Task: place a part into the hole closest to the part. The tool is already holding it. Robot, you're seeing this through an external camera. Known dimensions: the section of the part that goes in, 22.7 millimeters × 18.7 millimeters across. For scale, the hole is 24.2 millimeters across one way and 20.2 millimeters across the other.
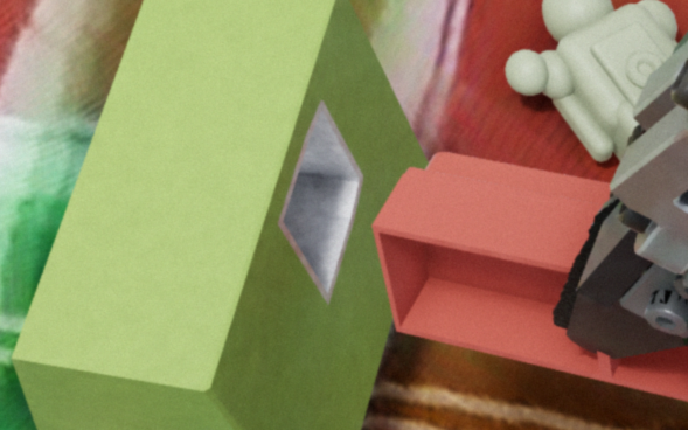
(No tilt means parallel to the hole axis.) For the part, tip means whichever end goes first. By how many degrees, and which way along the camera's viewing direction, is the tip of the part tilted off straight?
4° away from the camera

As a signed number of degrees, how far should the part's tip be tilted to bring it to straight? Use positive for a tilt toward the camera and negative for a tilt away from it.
+4°

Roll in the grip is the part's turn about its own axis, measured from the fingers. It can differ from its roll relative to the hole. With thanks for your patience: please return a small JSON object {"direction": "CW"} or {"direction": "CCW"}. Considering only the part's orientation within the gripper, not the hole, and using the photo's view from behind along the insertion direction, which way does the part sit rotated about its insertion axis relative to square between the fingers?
{"direction": "CW"}

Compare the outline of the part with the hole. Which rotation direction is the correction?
Counterclockwise

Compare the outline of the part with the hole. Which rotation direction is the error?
Clockwise

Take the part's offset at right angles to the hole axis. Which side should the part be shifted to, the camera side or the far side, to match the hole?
The far side, 2.1 mm.

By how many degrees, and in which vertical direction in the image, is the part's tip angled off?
4° up

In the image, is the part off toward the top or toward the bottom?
Bottom

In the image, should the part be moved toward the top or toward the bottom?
Top
